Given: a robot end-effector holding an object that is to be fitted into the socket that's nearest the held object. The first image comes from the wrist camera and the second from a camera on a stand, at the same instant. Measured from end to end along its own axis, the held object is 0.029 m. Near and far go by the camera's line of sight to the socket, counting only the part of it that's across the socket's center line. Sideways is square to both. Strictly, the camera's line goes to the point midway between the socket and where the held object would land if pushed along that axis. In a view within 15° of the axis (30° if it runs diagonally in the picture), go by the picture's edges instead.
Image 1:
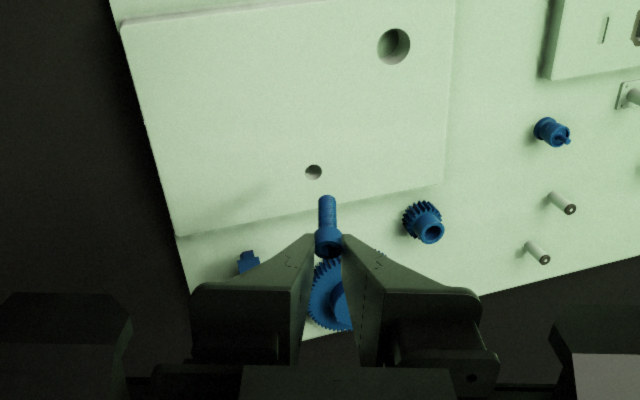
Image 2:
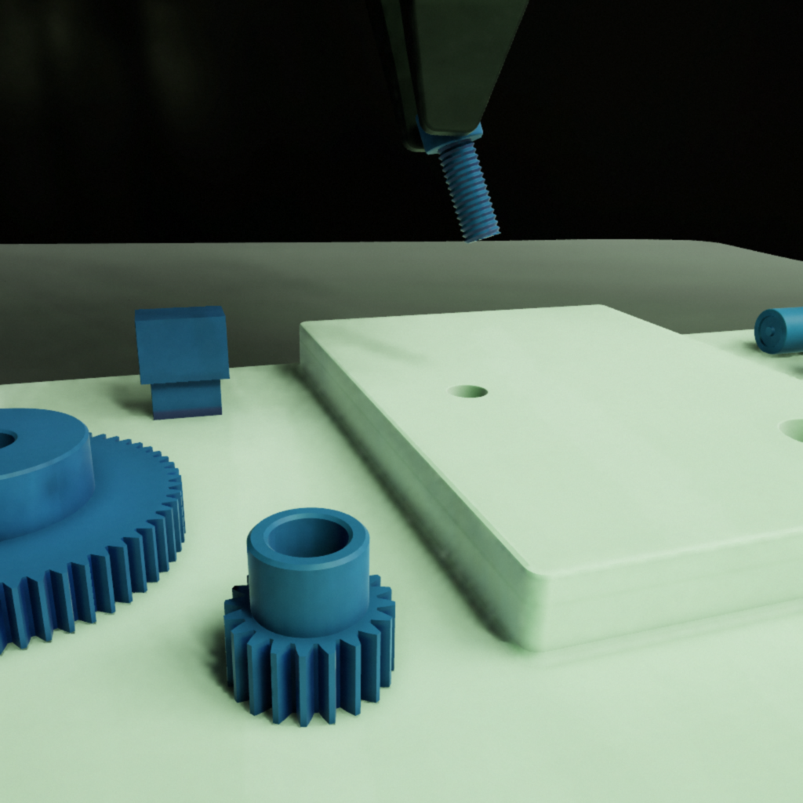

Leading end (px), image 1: x=327, y=200
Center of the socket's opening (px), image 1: x=313, y=172
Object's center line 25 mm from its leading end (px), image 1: x=328, y=243
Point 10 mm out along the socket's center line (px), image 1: x=318, y=181
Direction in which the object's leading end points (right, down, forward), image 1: [-0.01, -0.72, 0.69]
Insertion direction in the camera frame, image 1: [-0.26, -0.49, 0.83]
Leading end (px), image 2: x=483, y=238
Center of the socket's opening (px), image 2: x=467, y=390
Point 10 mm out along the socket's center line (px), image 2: x=469, y=347
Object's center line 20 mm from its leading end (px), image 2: x=455, y=146
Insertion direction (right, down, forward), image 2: [-0.02, 0.94, 0.33]
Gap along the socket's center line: 33.5 mm
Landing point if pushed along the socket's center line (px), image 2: x=475, y=387
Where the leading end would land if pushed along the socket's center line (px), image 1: x=309, y=168

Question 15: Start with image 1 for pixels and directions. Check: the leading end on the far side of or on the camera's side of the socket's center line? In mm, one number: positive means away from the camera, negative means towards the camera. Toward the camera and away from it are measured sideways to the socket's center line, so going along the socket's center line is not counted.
-3.2

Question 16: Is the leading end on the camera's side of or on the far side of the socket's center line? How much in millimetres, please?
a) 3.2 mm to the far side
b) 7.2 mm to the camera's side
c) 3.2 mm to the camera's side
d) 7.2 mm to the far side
c

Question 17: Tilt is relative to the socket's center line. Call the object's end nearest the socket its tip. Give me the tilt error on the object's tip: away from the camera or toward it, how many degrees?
Toward the camera, 8.6°

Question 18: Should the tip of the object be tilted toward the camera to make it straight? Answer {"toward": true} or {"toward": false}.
{"toward": false}

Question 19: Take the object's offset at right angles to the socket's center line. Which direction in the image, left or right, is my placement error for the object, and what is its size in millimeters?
Left, 0.7 mm

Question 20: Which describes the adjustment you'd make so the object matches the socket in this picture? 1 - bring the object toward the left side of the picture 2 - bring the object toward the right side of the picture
2
